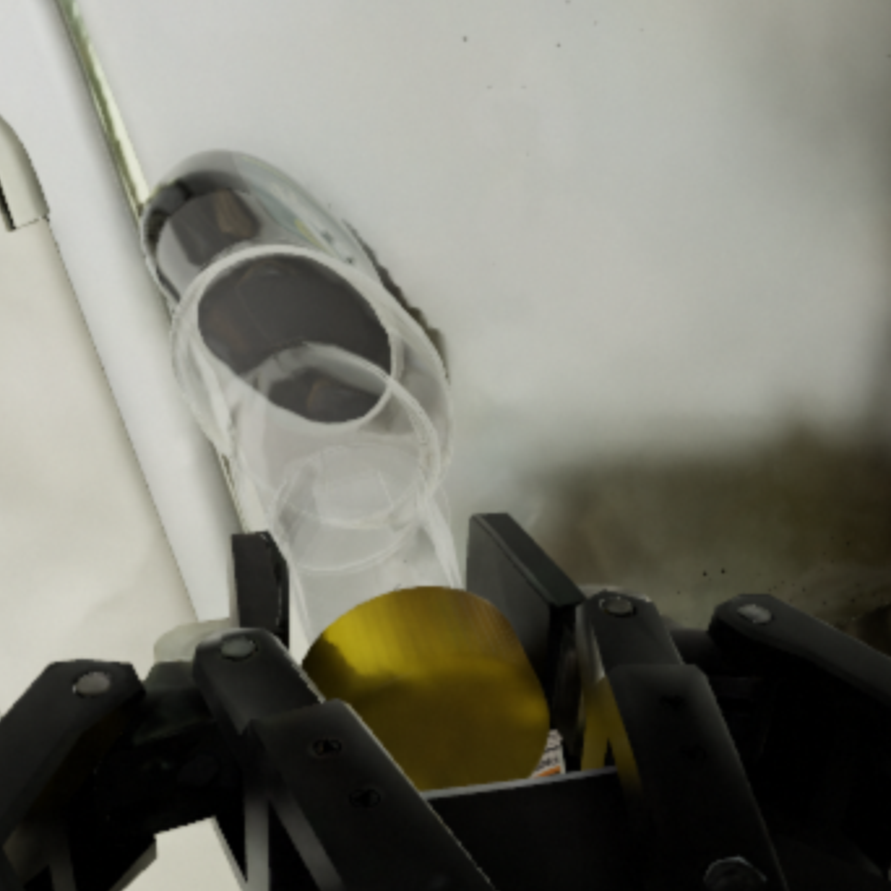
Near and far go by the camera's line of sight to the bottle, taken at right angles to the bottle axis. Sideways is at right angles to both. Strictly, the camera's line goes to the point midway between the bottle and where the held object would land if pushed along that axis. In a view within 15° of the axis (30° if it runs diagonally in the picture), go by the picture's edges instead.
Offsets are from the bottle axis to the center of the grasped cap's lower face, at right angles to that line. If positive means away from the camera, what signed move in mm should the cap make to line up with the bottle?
-6 mm
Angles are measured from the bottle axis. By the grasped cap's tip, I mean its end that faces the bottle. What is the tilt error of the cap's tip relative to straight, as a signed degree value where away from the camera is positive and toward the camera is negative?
-2°
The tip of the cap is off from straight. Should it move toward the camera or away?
away
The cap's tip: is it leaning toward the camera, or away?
toward
